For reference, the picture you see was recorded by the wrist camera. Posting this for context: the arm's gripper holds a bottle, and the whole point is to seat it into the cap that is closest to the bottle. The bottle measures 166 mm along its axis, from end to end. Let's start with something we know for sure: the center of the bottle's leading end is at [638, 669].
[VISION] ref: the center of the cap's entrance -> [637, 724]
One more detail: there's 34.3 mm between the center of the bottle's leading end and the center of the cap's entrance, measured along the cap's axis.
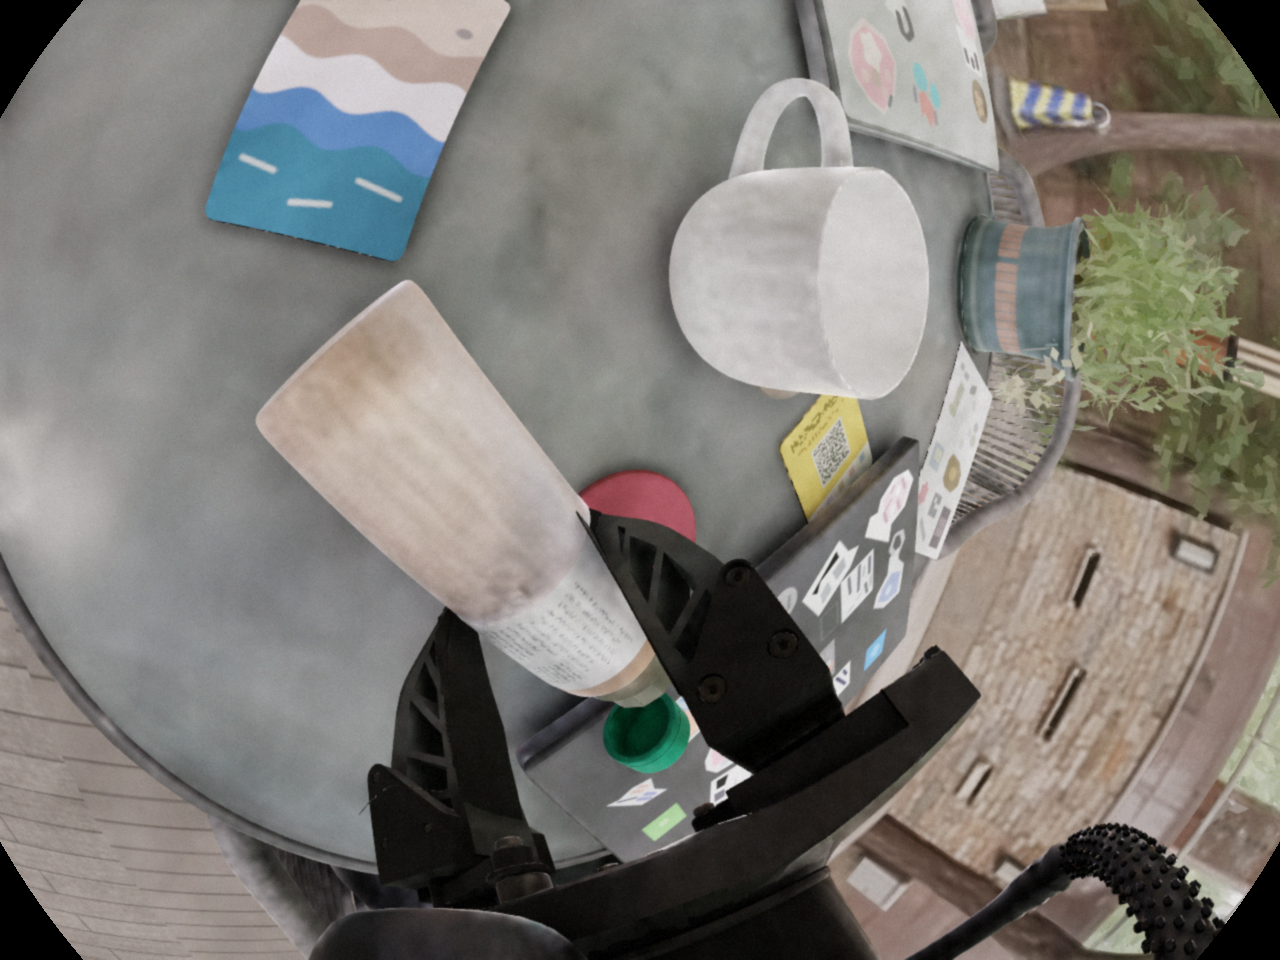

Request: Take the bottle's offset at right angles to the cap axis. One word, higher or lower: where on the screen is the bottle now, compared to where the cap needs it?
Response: higher
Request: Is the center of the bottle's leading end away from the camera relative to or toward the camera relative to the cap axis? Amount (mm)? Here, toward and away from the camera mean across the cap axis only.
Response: Toward, 10.9 mm
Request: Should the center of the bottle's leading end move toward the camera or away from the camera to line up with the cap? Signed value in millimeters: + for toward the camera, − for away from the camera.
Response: -10.9
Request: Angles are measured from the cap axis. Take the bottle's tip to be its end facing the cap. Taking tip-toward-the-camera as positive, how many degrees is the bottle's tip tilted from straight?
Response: -7 degrees
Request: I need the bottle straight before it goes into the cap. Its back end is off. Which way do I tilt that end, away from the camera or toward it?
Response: Away from the camera.
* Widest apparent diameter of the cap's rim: 71 px
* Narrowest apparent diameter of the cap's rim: 53 px
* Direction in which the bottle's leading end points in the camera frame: [0.46, 0.67, 0.58]
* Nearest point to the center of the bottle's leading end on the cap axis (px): [595, 692]
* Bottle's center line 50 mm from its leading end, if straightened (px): [566, 602]
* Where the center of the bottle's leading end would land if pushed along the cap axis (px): [677, 704]
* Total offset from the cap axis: 22.3 mm
